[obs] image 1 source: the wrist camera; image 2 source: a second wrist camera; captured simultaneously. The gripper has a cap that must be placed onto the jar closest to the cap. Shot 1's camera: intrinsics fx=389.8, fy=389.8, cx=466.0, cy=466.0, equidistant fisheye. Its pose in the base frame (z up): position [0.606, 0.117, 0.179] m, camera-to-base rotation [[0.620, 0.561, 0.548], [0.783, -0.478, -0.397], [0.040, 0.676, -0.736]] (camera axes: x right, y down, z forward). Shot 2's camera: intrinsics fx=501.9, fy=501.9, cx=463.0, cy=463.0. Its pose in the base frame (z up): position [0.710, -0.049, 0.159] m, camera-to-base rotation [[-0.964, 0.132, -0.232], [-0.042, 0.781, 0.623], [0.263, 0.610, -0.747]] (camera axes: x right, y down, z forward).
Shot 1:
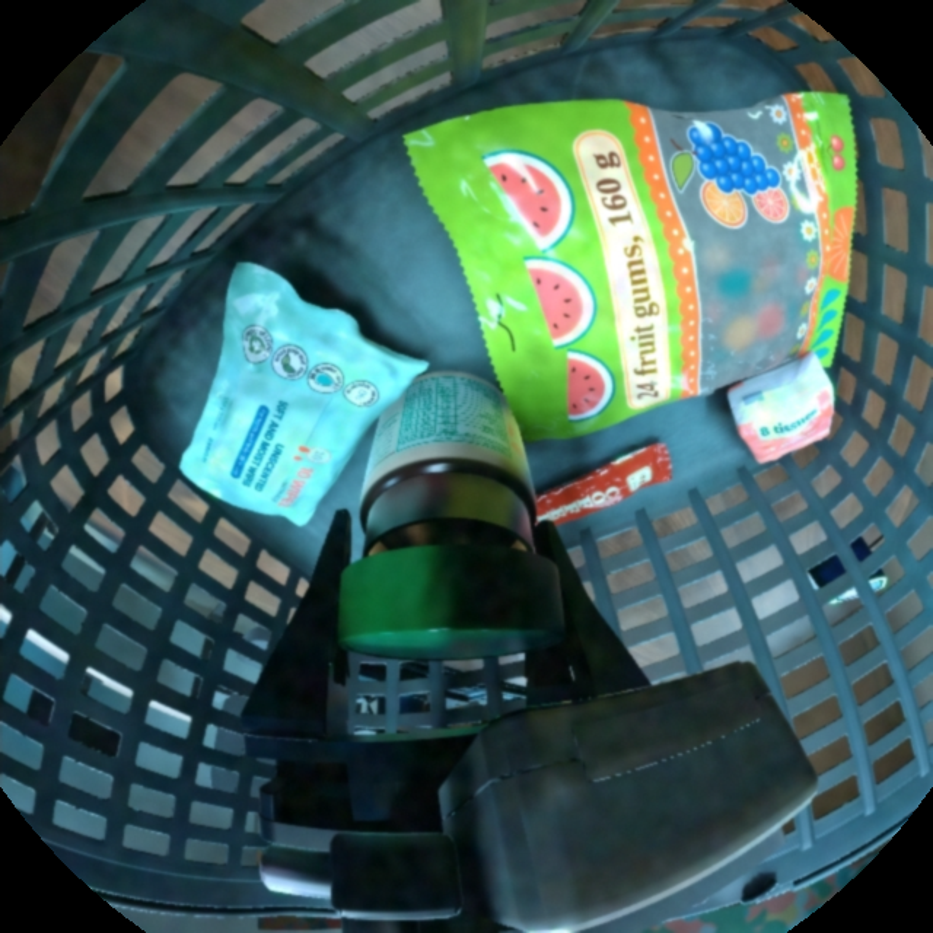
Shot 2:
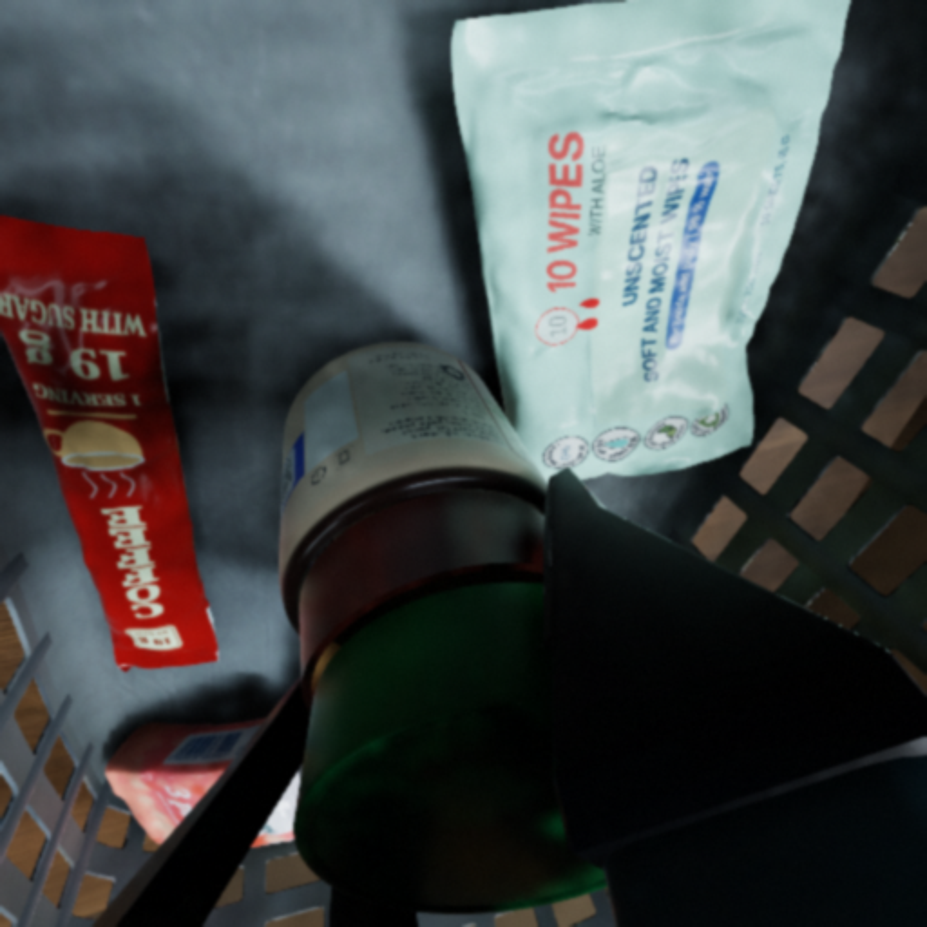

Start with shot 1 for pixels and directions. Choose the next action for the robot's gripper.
Swing the cap's back end 13.2 degrees towards the camera, pivoting on its leading end. Move the cap 0.0063 m away from the camera. Then push it straight on.
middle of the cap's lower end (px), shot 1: (449, 585)
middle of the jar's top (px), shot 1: (449, 573)
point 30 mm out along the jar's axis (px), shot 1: (450, 656)
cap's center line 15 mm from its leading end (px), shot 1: (451, 632)
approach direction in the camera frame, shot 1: [-0.04, -0.68, 0.74]
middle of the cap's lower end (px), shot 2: (492, 709)
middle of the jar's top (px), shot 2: (457, 664)
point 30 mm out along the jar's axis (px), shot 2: (507, 841)
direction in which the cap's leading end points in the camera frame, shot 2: [-0.08, -0.51, 0.85]
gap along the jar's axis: 0.0085 m
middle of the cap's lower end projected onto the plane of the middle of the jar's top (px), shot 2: (479, 669)
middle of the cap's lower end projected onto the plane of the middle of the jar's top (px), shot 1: (449, 562)

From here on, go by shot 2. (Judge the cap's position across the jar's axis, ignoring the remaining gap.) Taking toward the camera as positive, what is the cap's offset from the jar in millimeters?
-5.1 mm
